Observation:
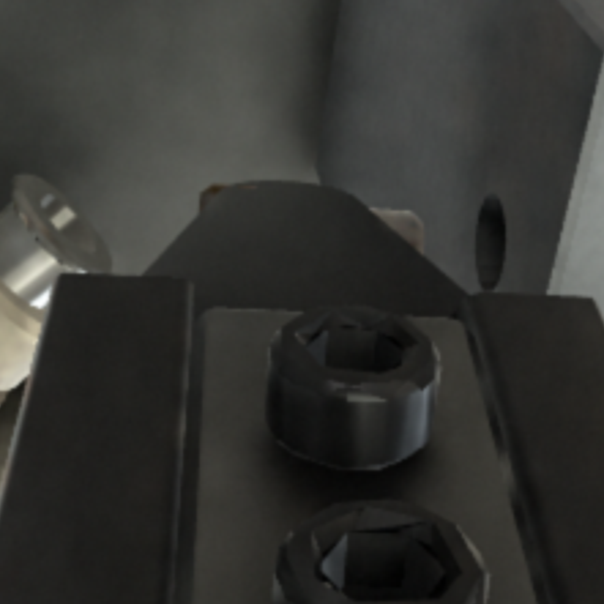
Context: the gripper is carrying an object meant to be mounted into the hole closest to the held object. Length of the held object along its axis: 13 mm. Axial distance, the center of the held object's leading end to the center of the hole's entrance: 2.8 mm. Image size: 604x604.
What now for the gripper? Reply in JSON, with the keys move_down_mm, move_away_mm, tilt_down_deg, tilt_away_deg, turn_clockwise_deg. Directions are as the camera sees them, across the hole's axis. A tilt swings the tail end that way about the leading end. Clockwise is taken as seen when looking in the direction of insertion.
{"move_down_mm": -0.2, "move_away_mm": -4.0, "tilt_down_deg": 1, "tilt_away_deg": -12, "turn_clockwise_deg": 0}
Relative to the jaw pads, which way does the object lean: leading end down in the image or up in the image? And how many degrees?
Can't tell exactly from this view: somewhere between 21° up and 55° down. I'd look again from closer, or from another side.
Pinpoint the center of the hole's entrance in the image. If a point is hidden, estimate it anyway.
x=489, y=243
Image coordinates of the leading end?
x=422, y=245
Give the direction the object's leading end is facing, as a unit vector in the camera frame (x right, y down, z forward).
[1.00, 0.04, 0.05]
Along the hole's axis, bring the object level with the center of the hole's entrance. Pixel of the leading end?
x=467, y=246
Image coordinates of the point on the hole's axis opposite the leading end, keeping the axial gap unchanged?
x=443, y=242
